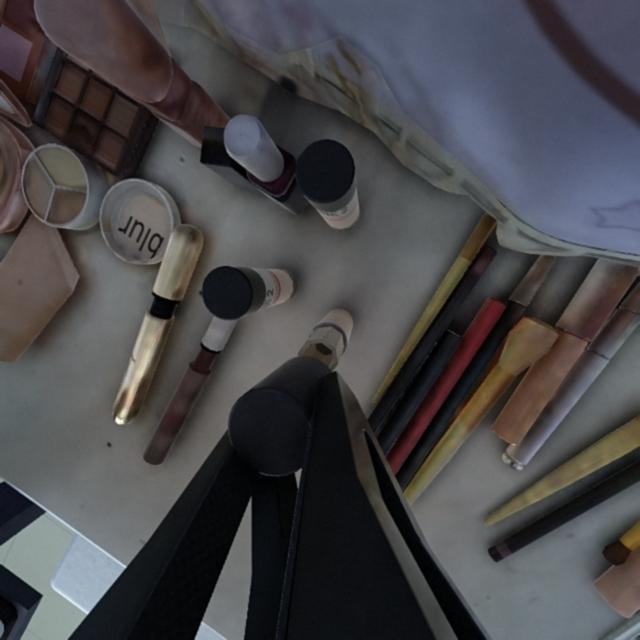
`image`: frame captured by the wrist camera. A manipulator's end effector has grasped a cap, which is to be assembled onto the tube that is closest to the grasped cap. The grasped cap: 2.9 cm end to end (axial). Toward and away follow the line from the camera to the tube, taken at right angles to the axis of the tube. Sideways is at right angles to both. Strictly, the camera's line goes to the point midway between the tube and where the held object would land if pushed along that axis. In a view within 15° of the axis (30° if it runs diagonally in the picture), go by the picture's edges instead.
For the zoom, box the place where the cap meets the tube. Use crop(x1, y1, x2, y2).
crop(210, 270, 400, 460)
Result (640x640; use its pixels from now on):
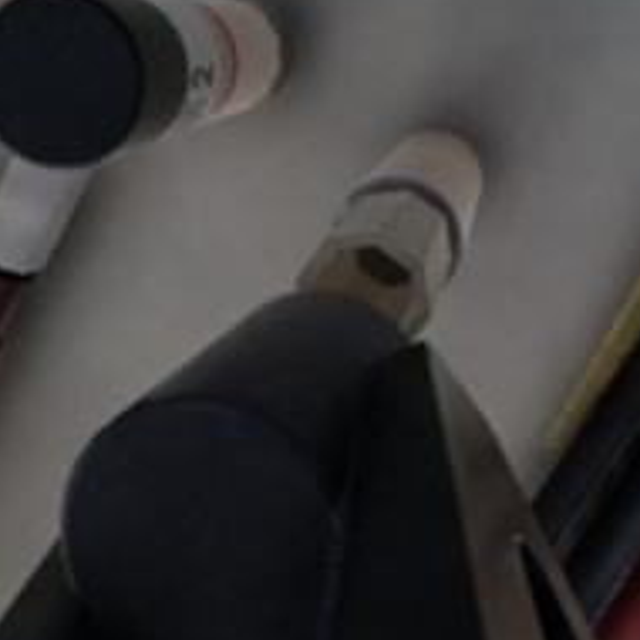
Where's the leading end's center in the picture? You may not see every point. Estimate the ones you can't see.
[323, 393]
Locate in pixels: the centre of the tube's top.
[362, 298]
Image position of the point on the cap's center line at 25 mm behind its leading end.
[223, 521]
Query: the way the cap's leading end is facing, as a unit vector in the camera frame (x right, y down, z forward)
[0.20, -0.11, 0.97]
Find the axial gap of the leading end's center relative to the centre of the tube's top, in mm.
17.1 mm
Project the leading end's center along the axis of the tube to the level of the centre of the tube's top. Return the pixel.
[356, 332]
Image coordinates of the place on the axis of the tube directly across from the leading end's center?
[329, 353]
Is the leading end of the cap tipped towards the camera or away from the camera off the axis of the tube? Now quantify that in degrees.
Away, 1°
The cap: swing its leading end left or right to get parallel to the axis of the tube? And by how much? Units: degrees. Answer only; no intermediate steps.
Left, 4°
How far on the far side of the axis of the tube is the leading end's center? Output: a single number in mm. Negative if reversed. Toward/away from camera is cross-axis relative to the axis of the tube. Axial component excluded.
3.4
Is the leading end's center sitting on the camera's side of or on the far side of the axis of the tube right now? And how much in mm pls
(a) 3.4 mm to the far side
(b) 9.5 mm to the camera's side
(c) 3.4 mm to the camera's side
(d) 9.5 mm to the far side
a
